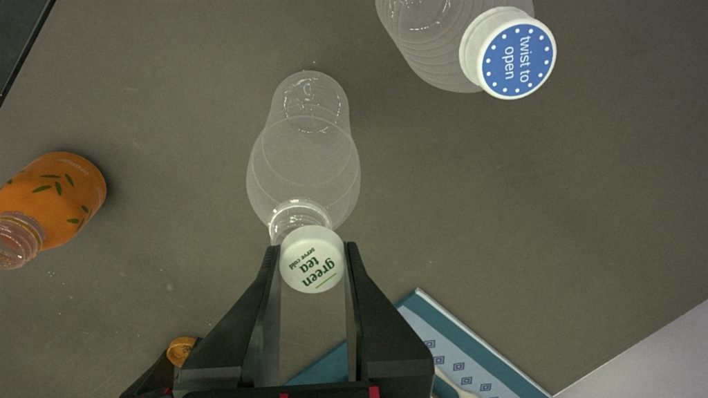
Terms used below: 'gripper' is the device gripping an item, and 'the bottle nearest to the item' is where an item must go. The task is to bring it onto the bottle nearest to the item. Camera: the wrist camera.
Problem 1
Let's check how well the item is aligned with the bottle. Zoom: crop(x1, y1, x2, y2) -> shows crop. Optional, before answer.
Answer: crop(250, 190, 380, 320)
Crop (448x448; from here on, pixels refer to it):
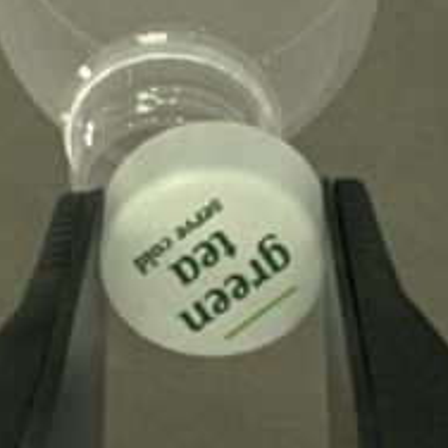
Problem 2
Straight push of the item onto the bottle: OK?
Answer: Not yet. Swing the item's tail end 5° away from the viewer, pivoting on its leading end. Move the item 6.9 mm to the left and 2.5 mm toward the viewer. Then push it straight on.
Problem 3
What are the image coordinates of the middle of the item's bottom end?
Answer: (215, 216)
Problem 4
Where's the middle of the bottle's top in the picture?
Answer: (166, 193)
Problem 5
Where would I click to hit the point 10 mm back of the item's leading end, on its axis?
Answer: (214, 258)
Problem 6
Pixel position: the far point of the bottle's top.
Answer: (162, 265)
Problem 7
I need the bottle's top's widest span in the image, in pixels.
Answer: 181
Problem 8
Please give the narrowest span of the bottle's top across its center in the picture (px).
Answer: 145
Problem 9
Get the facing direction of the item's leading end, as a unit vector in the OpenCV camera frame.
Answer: [-0.07, -0.43, 0.90]
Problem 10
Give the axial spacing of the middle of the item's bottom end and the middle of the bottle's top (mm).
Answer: 1.3
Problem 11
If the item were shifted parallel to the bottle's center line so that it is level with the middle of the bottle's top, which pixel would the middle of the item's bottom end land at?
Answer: (215, 211)
